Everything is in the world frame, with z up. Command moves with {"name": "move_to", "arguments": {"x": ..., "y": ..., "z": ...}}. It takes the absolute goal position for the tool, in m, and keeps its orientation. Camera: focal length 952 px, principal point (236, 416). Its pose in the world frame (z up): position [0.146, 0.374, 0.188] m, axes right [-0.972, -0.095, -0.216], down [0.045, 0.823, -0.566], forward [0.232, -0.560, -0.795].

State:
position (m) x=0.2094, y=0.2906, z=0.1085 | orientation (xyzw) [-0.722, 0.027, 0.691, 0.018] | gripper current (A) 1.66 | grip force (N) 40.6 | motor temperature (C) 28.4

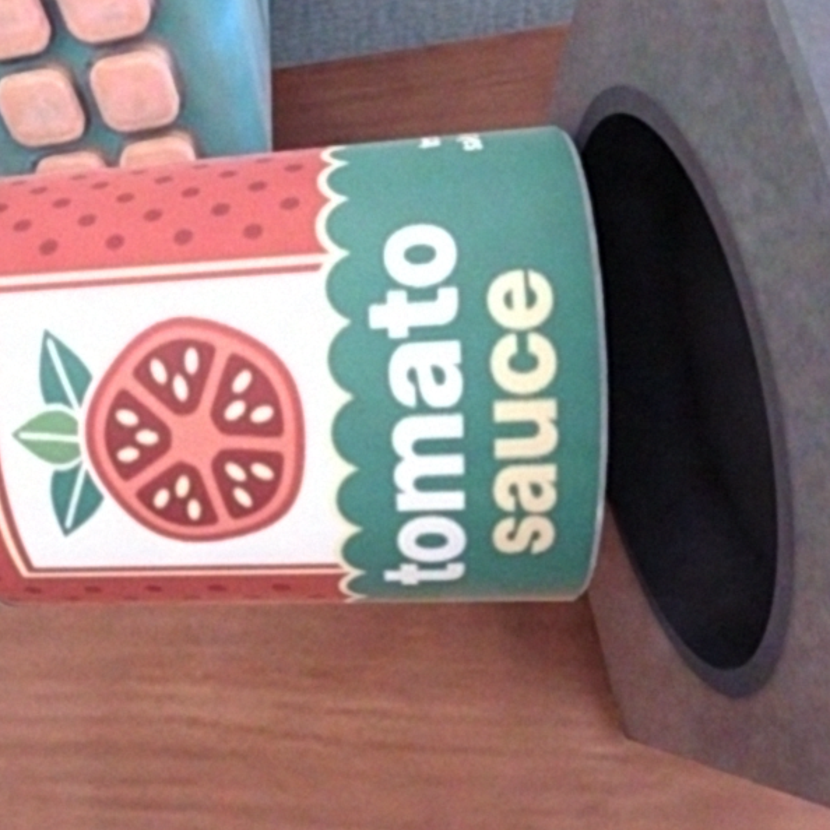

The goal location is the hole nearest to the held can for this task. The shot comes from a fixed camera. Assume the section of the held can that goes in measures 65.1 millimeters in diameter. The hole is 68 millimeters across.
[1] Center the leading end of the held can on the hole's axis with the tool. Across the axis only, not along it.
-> {"name": "move_to", "arguments": {"x": 0.2072, "y": 0.3032, "z": 0.1172}}
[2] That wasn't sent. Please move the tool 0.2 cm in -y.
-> {"name": "move_to", "arguments": {"x": 0.2094, "y": 0.2886, "z": 0.1085}}
